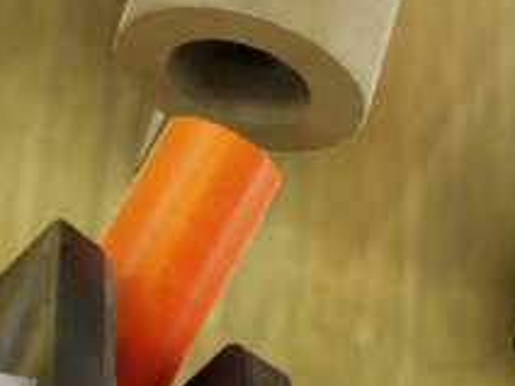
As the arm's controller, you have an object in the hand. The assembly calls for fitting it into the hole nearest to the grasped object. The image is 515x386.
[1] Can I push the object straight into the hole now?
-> No. Tilt the object's tail end 10 degrees right and 7 degrees towards the camera, pivoting on its leading end. Then push it straight in.
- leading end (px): [224, 151]
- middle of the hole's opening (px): [238, 83]
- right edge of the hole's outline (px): [310, 106]
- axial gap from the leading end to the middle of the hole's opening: 8.9 mm
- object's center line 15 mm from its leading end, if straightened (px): [186, 270]
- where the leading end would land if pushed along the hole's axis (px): [246, 84]
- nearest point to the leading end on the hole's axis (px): [216, 150]
